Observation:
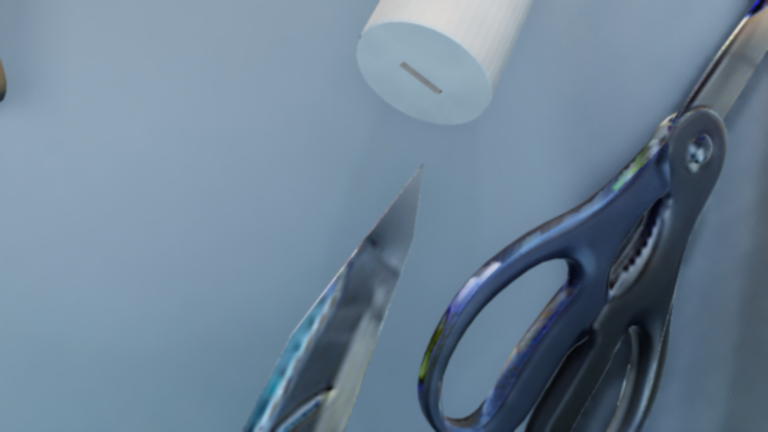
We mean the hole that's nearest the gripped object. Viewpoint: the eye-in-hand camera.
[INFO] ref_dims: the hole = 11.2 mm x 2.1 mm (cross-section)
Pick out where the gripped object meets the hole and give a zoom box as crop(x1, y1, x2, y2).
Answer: crop(260, 20, 570, 330)
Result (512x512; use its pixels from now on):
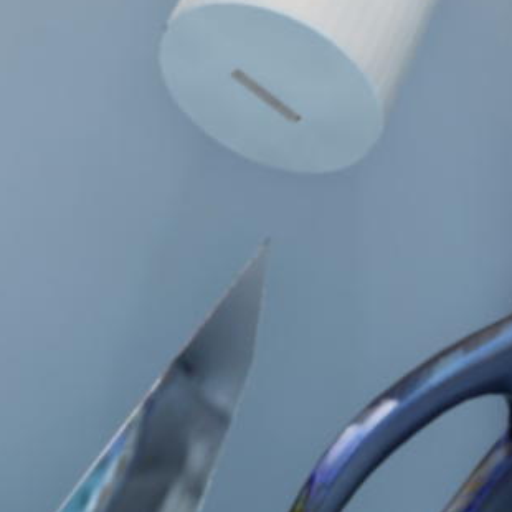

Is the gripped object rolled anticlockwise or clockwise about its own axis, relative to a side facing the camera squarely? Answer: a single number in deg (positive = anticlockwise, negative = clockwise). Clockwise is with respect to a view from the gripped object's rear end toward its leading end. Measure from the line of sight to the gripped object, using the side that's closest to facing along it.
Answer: -12

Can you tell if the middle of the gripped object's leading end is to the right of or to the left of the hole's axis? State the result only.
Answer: Right

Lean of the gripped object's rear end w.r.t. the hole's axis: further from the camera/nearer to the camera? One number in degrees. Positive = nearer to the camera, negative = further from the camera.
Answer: -4

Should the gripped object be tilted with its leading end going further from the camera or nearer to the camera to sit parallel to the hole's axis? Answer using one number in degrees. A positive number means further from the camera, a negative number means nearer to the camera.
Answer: 4

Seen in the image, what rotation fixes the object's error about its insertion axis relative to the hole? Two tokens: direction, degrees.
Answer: clockwise 9

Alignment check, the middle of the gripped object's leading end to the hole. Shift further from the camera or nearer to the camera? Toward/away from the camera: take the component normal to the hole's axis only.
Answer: Nearer

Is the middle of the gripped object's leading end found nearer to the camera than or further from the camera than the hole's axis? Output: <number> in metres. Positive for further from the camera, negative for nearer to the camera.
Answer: 0.0053
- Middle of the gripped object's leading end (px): [269, 236]
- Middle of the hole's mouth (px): [266, 96]
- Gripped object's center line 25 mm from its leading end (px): [195, 404]
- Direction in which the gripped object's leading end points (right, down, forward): [0.40, -0.87, 0.28]
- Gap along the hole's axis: 0.0161 m
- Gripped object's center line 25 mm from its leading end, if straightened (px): [194, 399]
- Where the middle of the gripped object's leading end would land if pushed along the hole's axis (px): [312, 144]
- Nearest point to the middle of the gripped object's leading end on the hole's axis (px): [219, 190]
